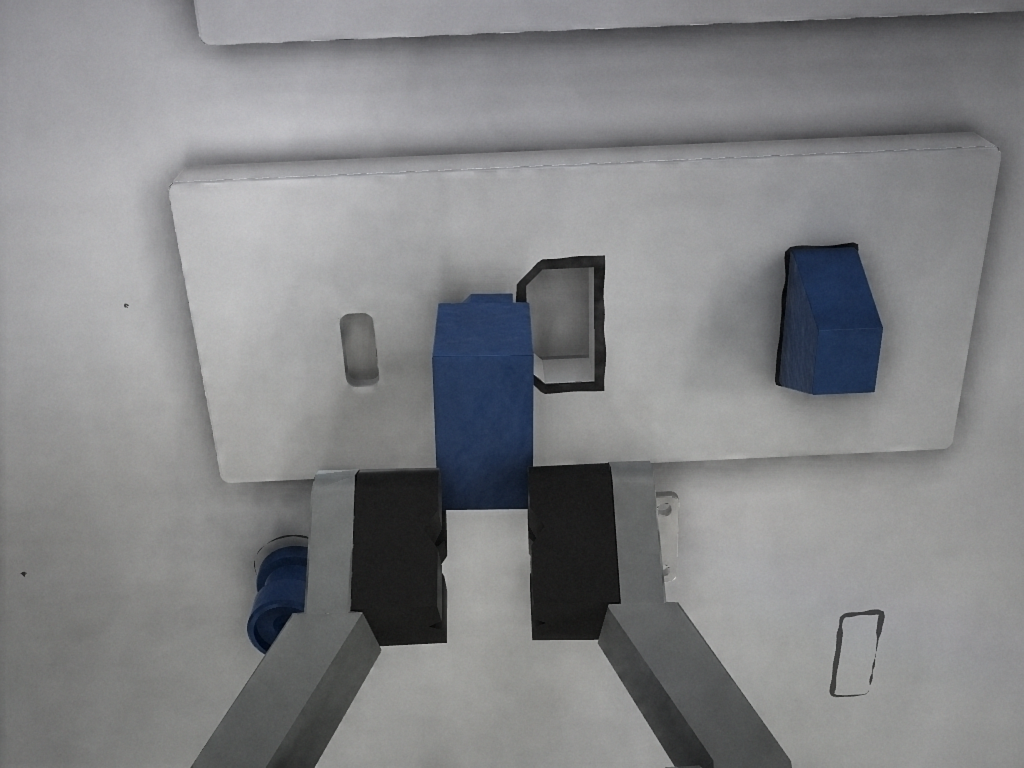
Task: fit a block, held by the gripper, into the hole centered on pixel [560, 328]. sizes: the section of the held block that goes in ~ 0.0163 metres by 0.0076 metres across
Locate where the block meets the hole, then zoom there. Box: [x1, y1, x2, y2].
[220, 120, 630, 530]
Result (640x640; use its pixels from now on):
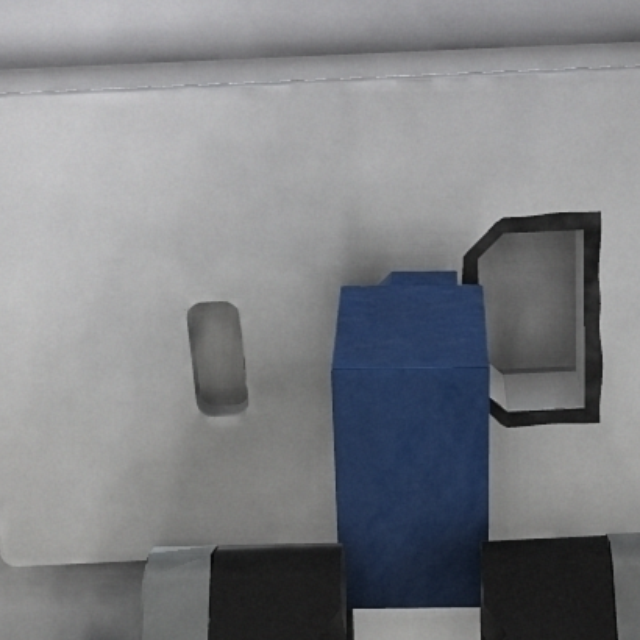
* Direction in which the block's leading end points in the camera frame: [-0.02, -0.44, 0.90]
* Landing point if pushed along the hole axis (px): (413, 322)
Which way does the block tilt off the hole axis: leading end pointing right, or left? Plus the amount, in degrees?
Right, 1°
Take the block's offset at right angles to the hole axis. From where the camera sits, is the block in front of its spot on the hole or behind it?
in front
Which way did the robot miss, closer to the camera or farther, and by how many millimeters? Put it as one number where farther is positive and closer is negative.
-1.5 mm
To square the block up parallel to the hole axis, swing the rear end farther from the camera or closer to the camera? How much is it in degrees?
Farther, 1°
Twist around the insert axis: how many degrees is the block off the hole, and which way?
2°, clockwise
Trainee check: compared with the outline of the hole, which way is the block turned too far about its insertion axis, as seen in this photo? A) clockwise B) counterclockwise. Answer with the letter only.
A
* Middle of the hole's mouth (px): (532, 325)
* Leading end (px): (414, 356)
